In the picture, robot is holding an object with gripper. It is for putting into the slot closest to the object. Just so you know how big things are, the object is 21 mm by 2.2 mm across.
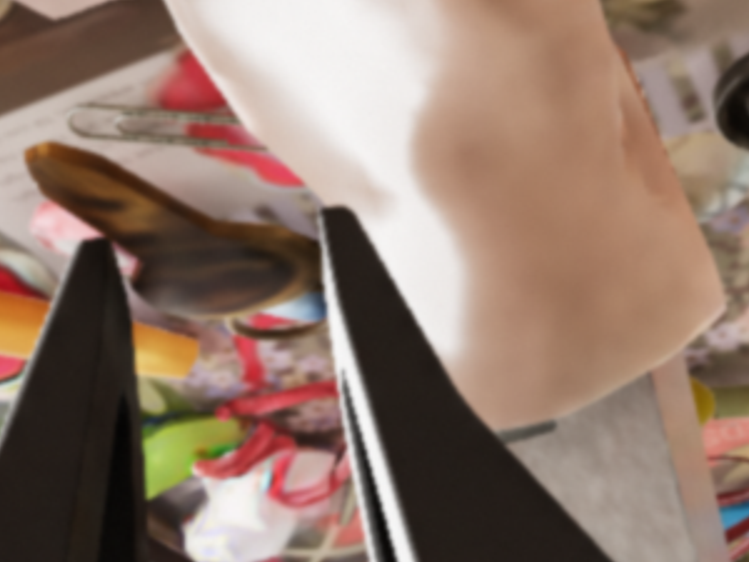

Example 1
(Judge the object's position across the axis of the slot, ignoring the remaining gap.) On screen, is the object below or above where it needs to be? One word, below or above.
below
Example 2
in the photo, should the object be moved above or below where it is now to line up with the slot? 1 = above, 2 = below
1
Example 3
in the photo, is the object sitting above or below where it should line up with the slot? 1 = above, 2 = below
2
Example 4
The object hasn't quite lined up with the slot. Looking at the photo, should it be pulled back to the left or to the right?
It should be pulled back to the left.
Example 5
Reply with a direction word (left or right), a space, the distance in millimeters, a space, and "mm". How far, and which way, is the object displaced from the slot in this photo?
right 4 mm
